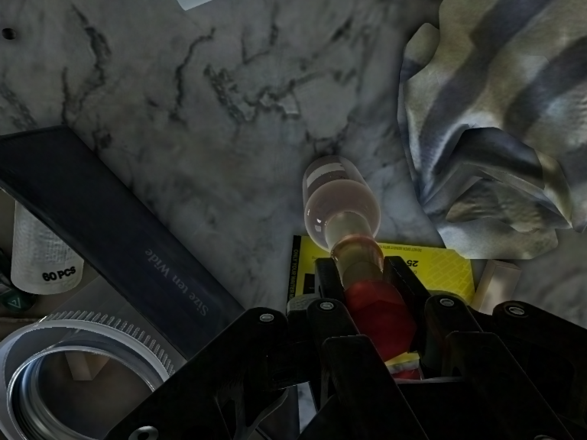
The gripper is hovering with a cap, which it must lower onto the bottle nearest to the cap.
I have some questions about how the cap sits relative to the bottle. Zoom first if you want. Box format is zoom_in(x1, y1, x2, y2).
zoom_in(290, 180, 470, 360)
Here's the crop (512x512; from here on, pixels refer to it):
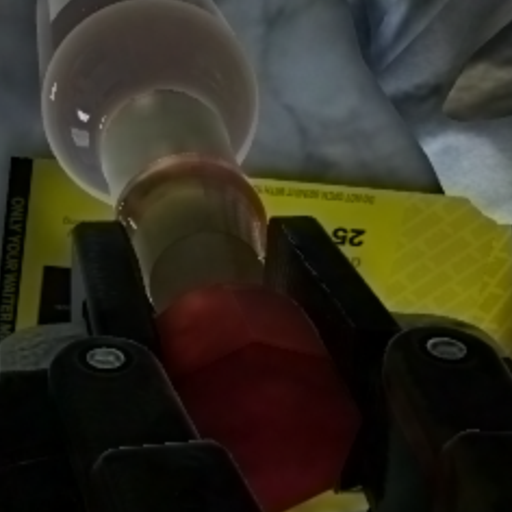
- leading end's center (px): (228, 366)
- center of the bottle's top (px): (207, 284)
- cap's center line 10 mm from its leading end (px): (248, 411)
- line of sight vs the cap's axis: 33°
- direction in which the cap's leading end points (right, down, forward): [-0.05, -0.32, 0.95]
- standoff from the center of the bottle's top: 34.2 mm
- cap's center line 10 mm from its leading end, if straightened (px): (243, 412)
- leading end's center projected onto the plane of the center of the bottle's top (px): (191, 247)

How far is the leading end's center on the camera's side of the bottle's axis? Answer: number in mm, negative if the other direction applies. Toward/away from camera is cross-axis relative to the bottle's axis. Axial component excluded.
6.8

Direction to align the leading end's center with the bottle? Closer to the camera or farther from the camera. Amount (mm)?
farther, 6.8 mm

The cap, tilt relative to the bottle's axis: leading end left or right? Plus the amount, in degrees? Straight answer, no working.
left, 4°

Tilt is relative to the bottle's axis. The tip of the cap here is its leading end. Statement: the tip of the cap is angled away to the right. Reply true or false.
false
